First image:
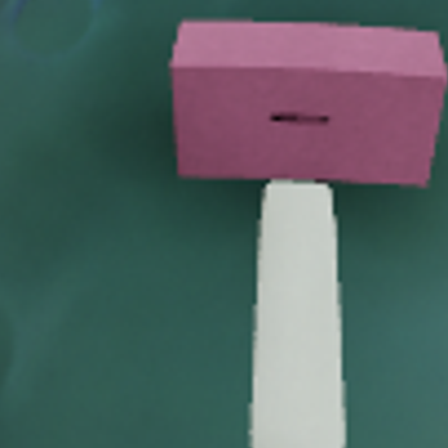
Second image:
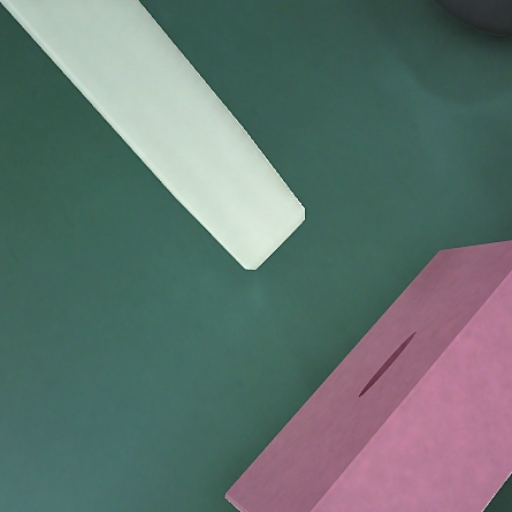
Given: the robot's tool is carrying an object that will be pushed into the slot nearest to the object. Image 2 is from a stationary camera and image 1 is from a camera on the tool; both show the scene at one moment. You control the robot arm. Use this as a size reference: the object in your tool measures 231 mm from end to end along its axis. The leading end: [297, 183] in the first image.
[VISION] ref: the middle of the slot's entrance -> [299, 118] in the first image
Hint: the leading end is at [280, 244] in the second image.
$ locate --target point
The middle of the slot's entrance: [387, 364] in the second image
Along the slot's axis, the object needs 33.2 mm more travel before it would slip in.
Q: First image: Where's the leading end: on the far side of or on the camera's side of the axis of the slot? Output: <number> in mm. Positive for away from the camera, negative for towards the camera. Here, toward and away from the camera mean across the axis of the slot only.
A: -1.6
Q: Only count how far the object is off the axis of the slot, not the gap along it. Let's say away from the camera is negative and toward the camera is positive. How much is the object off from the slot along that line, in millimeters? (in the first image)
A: +1.6 mm
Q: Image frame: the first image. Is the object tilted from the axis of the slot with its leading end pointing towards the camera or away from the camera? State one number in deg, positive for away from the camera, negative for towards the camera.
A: +9
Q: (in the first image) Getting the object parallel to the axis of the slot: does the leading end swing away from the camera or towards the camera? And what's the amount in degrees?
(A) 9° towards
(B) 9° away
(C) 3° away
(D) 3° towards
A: A
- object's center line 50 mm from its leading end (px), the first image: [298, 297]
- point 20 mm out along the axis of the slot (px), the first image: [299, 158]
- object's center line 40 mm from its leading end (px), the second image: [128, 68]
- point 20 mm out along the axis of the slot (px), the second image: [322, 295]
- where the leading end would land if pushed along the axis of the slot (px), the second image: [392, 363]
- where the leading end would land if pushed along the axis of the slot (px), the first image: [298, 114]
